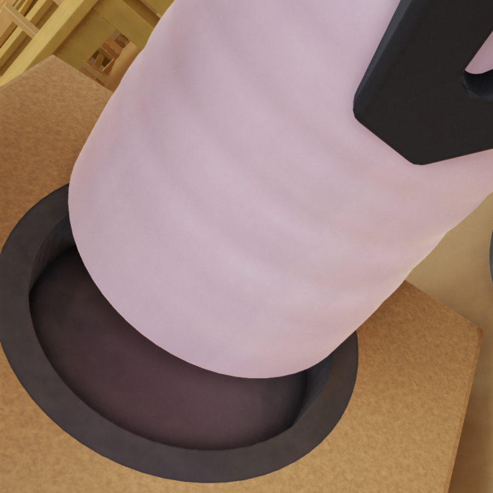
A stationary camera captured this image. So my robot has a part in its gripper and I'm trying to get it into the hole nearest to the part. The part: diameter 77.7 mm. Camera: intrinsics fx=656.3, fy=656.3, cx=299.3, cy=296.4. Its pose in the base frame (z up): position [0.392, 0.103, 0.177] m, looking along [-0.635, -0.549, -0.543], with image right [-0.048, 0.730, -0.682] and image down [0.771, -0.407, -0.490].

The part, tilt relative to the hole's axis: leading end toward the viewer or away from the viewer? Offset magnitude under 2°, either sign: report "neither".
neither
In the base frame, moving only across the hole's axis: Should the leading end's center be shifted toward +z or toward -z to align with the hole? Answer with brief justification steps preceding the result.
Move to the right ≈ 1.0 mm, along [0.23, 0.38, -0.90]
Move away from the viewer ≈ -11.9 mm, along [-0.97, 0.09, -0.21]
z: 1.0 × -0.9 + -11.9 × -0.21 = 1.6 mm
=> +z
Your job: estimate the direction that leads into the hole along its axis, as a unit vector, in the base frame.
[0.00, -0.92, -0.39]
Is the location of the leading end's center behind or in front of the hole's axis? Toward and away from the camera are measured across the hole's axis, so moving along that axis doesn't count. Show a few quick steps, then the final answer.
Leading end at (226, 236), hole at (195, 303)
Gap along the axis ≈ 14.6 mm
Pushed straight in, it lands at (208, 271)
Its miss has a component of 34.9 px away from the viewer
Scale that way ≈ 2.94 px/mm
Offset = 34.9 / 2.94 = 11.9 mm
=> behind
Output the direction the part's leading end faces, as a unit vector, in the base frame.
[-0.04, -0.96, -0.26]
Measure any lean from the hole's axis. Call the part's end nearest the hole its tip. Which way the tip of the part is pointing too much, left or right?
It points too much to the left.
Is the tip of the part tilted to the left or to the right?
The tip is tilted to the left.
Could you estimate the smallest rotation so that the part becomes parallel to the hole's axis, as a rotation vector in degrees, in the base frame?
[8, -1, 2]
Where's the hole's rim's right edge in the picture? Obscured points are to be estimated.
(330, 372)
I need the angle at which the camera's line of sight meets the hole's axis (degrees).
39
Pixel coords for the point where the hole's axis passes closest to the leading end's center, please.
(213, 269)
